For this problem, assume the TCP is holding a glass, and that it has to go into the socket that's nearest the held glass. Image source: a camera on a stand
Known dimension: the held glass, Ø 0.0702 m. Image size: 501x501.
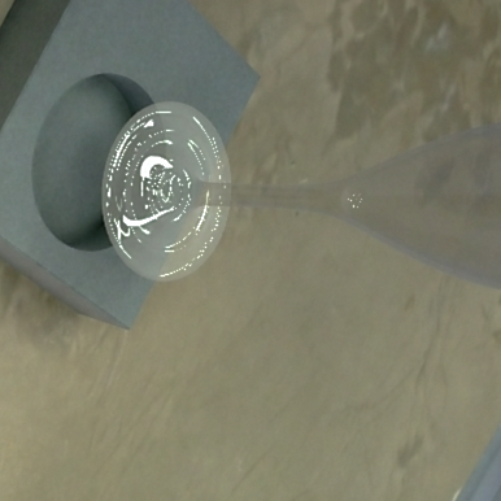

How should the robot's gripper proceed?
Tilt the glass's tail end 7° down in the image, pivoting on its leading end. Move the glass 6 mm up in the image and 12 mm closer to the camera. Then push it straight in.
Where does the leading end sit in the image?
(164, 192)
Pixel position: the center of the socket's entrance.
(101, 163)
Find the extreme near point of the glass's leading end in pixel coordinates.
(100, 179)
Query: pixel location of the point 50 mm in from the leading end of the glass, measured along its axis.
(263, 195)
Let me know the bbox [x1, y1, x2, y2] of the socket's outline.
[31, 73, 165, 251]
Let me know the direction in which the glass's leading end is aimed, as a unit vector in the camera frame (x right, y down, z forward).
[-0.63, -0.12, 0.77]
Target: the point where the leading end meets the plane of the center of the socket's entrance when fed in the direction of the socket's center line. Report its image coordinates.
(118, 182)
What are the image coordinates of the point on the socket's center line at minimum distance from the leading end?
(147, 172)
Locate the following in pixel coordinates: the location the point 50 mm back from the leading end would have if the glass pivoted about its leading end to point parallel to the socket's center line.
(260, 212)
